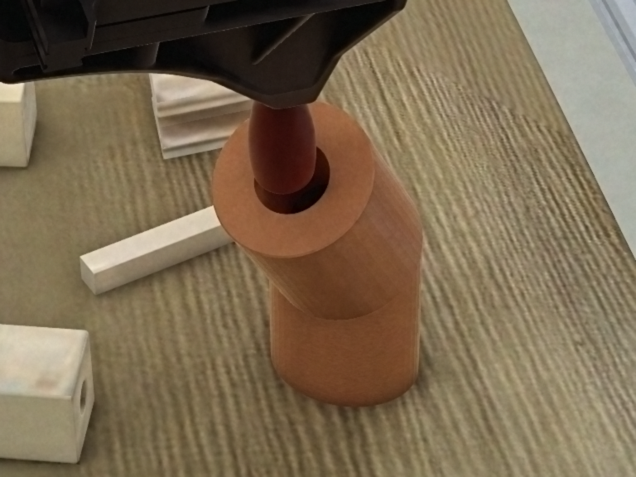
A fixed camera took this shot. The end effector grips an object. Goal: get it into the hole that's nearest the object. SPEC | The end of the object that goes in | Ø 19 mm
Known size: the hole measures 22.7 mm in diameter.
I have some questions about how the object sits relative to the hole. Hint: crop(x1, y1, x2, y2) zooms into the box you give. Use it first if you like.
crop(170, 100, 340, 270)
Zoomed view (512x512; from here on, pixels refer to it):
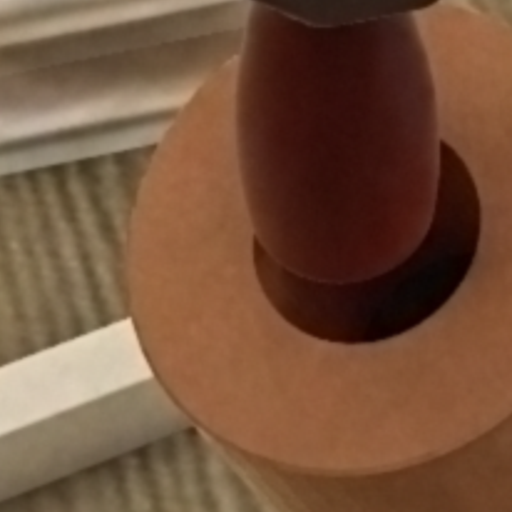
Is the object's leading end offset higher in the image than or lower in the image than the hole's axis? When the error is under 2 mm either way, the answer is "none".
none
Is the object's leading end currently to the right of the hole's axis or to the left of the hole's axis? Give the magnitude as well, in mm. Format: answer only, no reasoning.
Left, 0.4 mm
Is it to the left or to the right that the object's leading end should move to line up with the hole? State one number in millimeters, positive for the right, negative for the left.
0.4
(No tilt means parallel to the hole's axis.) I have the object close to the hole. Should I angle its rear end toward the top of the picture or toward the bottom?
Bottom
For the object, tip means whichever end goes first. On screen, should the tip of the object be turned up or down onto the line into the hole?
up
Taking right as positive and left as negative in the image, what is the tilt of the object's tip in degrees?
-16.1°
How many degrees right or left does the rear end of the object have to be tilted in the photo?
16.1° left.
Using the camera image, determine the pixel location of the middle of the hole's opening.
(366, 231)
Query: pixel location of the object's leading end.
(341, 204)
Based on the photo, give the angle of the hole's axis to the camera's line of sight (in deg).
28.7°
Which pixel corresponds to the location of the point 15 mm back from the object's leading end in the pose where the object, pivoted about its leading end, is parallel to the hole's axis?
(292, 142)
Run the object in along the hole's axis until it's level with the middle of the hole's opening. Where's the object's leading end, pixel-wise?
(362, 231)
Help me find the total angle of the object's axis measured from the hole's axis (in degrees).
17.2°
